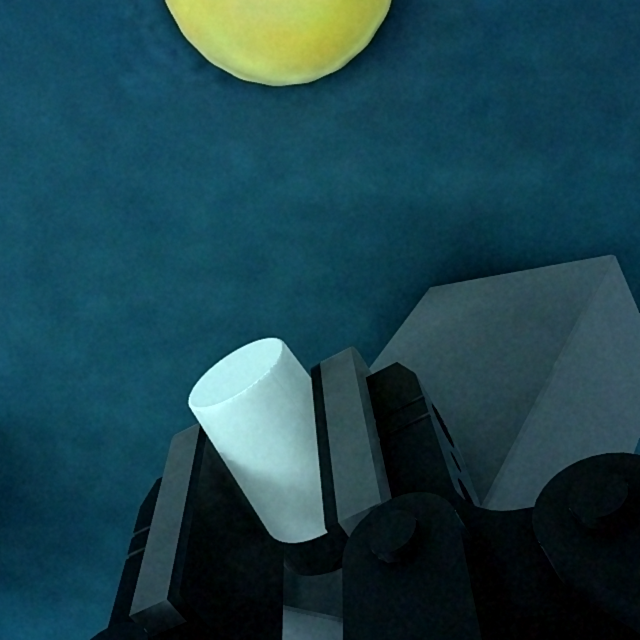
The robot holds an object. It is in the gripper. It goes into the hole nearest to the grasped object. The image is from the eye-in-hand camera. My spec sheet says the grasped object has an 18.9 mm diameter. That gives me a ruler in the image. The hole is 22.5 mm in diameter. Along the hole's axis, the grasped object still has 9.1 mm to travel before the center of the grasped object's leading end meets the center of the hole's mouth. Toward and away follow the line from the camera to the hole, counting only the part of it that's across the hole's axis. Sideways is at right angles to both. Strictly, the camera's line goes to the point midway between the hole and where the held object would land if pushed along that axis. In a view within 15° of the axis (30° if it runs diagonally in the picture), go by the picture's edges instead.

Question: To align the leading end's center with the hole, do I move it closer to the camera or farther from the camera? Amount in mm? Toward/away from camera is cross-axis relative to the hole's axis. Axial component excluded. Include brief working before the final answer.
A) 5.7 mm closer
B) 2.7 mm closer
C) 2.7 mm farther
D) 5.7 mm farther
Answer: Leading end at (321, 495), hole at (337, 519)
Gap along the axis ≈ 9.1 mm
Pushed straight in, it lands at (349, 537)
Its miss has a component of 21.1 px closer to the camera
Scale that way ≈ 3.69 px/mm
Offset = 21.1 / 3.69 = 5.7 mm
So: D

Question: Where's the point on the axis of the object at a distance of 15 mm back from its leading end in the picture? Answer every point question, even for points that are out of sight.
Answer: (269, 421)

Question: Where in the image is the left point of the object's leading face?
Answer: (269, 533)

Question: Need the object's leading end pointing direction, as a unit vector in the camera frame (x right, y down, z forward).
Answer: [0.49, 0.79, 0.35]

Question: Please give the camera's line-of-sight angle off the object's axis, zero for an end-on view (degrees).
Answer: 58
